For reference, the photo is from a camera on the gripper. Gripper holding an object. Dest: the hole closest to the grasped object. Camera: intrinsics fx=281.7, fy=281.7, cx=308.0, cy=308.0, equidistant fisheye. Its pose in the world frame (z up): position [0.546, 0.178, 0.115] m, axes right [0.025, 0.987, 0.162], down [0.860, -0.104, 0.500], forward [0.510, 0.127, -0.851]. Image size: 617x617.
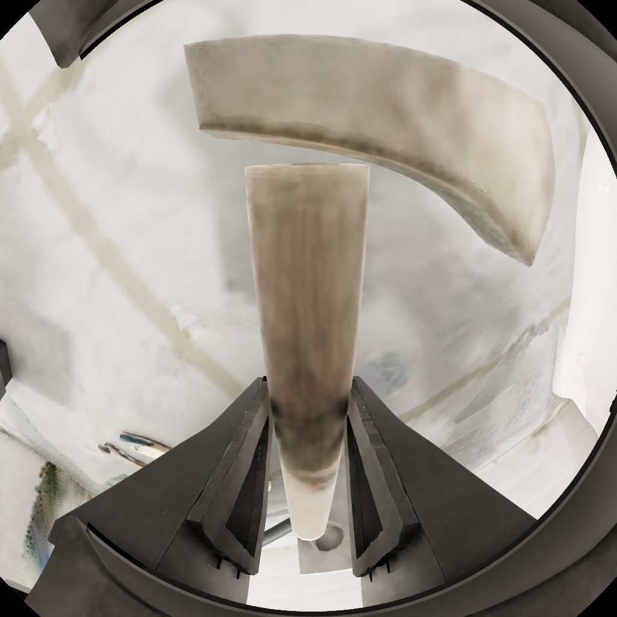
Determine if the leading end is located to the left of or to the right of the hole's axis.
Left
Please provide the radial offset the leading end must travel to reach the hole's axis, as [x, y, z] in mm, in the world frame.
[-1.9, 8.4, 8.0]
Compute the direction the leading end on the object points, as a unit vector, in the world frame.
[1.00, 0.00, 0.01]
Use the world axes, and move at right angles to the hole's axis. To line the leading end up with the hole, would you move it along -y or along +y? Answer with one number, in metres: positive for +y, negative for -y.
0.008
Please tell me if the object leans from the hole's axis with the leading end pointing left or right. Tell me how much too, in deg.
12.5° left
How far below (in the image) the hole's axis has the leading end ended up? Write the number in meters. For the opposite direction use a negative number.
-0.006
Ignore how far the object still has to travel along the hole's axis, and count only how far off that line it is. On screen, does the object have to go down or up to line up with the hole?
Down
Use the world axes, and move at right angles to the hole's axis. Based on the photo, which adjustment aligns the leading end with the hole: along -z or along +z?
+z
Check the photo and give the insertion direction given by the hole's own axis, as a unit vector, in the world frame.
[0.98, 0.22, 0.00]
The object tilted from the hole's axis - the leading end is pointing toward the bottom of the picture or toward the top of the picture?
Down
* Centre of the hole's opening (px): [325, 535]
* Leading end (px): [309, 525]
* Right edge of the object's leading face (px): [326, 525]
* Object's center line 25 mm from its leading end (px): [308, 516]
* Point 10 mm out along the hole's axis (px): [323, 533]
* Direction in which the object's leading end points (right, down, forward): [0.03, 0.86, 0.50]
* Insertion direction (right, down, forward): [0.24, 0.82, 0.53]
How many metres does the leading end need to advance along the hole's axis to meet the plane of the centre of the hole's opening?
Can't tell exactly from this far: about 0.000 to 0.025 m. A closer look would settle it.
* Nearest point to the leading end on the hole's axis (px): [322, 532]
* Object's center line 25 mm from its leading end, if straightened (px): [300, 518]
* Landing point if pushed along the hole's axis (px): [313, 529]
